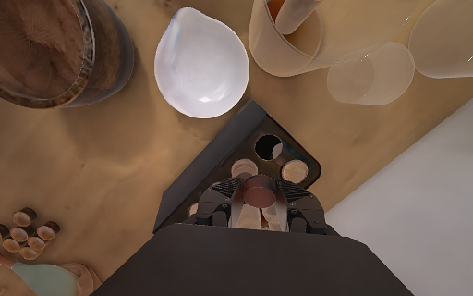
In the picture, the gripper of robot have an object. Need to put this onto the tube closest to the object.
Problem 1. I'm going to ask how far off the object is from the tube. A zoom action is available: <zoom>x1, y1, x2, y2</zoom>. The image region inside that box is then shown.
<zoom>210, 130, 310, 230</zoom>
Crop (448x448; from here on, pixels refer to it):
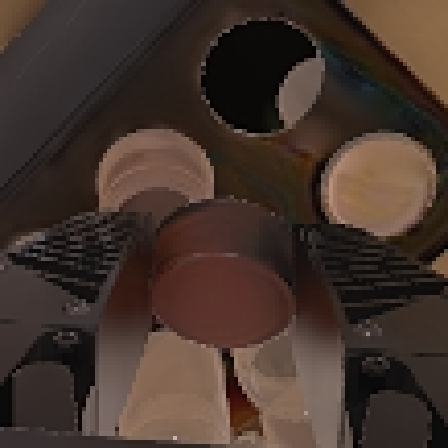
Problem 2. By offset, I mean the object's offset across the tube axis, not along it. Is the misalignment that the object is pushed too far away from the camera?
No
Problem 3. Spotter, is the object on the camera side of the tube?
Yes
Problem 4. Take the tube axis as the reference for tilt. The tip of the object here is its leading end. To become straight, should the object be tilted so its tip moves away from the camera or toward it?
It should be tilted so its tip moves away from the camera.
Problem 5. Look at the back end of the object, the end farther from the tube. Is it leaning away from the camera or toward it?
Away
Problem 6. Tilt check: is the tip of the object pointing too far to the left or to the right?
right
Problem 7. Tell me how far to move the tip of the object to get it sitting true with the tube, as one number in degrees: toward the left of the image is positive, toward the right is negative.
10°
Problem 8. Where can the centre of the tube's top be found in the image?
[158, 232]
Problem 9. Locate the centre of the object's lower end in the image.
[224, 249]
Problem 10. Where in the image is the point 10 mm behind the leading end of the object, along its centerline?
[222, 286]
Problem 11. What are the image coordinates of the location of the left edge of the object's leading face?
[153, 248]
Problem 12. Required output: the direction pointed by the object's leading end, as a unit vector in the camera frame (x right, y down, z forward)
[0.14, -0.60, 0.79]
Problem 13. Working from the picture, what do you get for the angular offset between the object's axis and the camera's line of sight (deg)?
48
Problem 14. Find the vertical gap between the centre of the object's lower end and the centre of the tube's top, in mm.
15
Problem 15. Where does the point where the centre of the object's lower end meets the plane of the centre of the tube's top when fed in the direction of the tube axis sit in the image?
[218, 217]
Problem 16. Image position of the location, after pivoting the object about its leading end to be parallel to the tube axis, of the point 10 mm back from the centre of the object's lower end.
[230, 272]
